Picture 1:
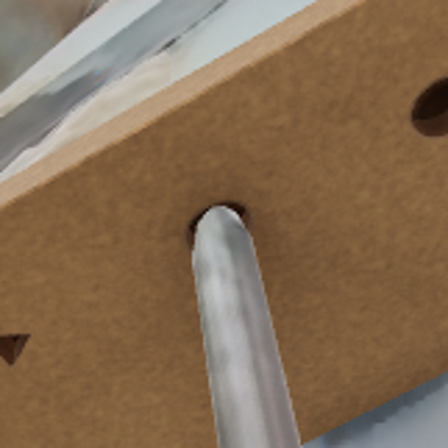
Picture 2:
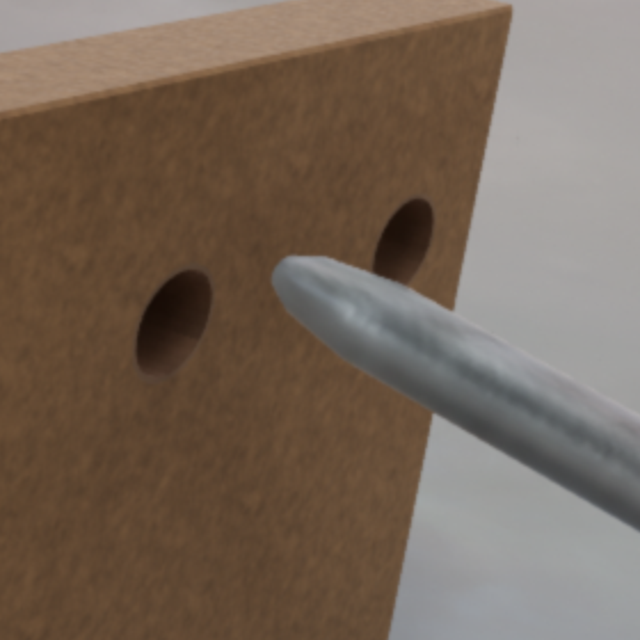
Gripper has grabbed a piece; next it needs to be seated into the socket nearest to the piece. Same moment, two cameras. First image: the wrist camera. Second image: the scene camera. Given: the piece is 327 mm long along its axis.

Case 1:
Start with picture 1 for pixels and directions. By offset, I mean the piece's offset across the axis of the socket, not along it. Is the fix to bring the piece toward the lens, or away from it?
Away from the lens, 10.4 mm.
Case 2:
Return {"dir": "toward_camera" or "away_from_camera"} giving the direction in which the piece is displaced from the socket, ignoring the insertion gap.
{"dir": "toward_camera"}
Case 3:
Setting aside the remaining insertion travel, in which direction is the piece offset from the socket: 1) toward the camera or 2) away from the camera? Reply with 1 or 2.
1
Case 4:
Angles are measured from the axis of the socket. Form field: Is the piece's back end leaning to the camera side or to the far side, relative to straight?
The back end leans 10° to the far side.
